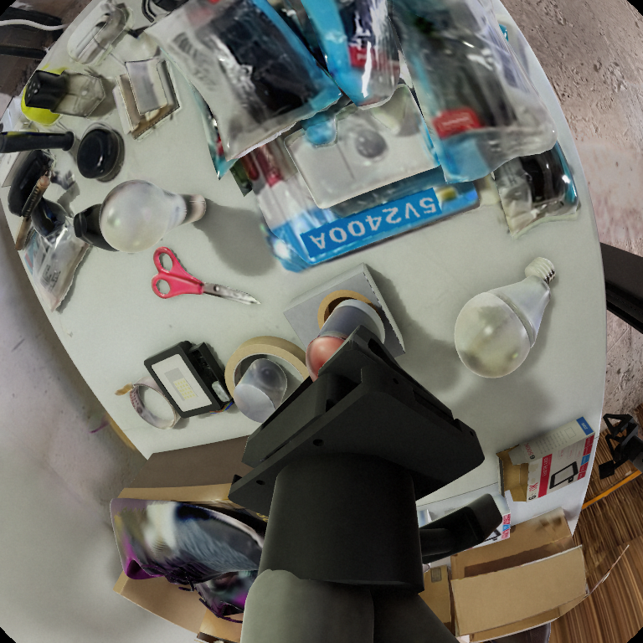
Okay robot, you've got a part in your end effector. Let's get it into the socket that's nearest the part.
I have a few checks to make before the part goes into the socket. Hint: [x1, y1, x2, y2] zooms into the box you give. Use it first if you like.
[290, 250, 400, 360]
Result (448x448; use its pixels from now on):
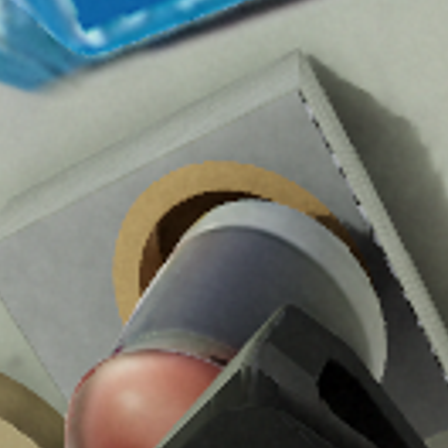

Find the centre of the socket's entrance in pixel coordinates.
x=247, y=305

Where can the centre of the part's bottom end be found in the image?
x=277, y=320

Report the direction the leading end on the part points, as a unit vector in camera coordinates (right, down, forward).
[0.29, -0.34, 0.90]

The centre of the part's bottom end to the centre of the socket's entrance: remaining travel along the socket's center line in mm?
13 mm

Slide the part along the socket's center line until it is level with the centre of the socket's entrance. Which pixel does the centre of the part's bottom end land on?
x=279, y=293

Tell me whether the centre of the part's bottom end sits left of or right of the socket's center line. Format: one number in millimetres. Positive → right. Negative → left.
6

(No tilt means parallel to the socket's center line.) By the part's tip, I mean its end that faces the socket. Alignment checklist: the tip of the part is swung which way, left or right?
right

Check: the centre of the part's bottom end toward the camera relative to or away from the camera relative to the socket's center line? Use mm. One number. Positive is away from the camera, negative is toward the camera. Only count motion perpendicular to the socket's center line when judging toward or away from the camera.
-3

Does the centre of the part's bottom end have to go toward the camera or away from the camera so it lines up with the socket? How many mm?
Away, 3 mm

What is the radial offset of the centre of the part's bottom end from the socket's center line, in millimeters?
7 mm
